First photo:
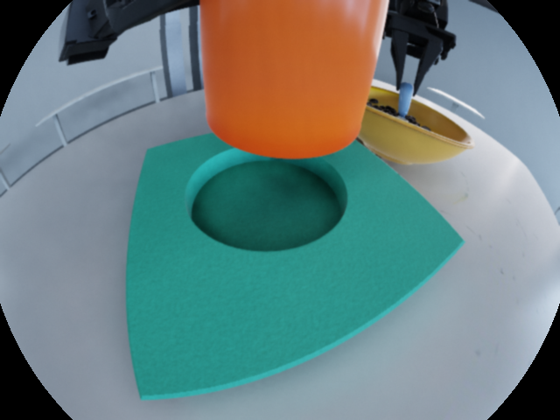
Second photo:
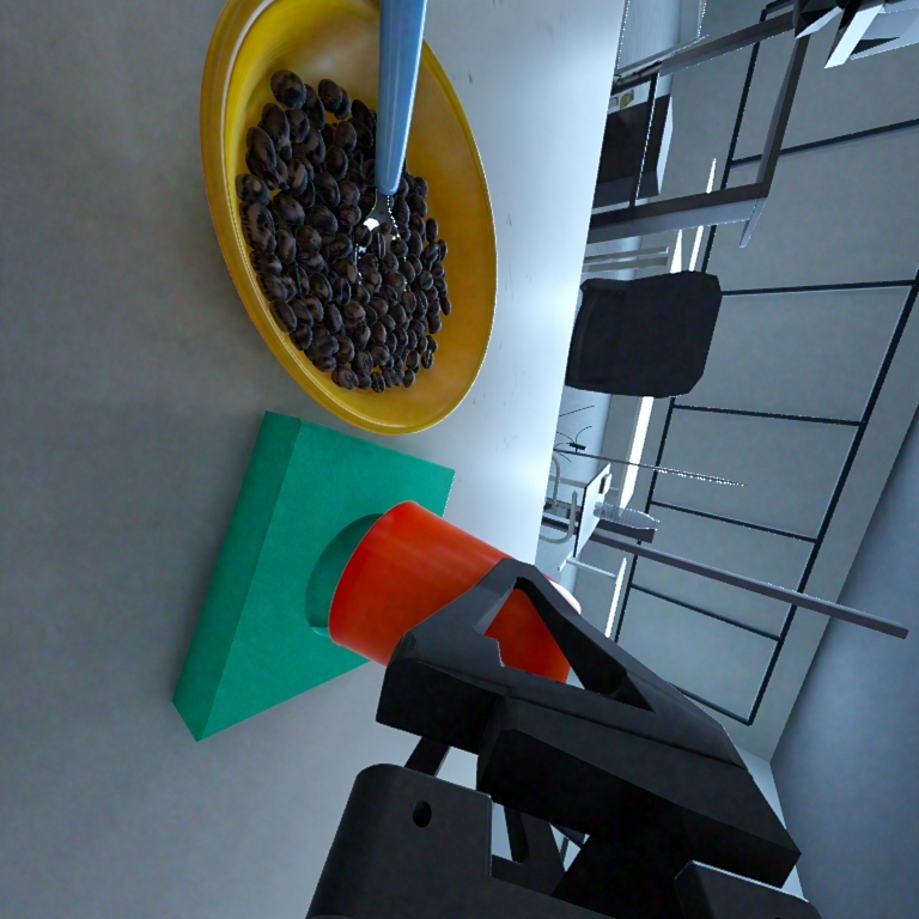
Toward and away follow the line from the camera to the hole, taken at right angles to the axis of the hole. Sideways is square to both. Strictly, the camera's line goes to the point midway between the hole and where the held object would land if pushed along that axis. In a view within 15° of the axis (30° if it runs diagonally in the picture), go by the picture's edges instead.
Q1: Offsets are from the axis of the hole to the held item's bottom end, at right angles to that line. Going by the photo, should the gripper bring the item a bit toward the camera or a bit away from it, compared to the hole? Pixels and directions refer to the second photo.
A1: A bit away from the camera, 22.5 mm.

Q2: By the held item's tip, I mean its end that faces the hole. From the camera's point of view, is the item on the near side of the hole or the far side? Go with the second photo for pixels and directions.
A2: The near side.

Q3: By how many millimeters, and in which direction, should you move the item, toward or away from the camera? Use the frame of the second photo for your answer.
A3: 22.5 mm away from the camera

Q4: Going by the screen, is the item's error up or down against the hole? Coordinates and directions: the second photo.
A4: The error is up on the screen.

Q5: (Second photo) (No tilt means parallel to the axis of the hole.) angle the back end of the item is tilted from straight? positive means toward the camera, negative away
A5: -15°
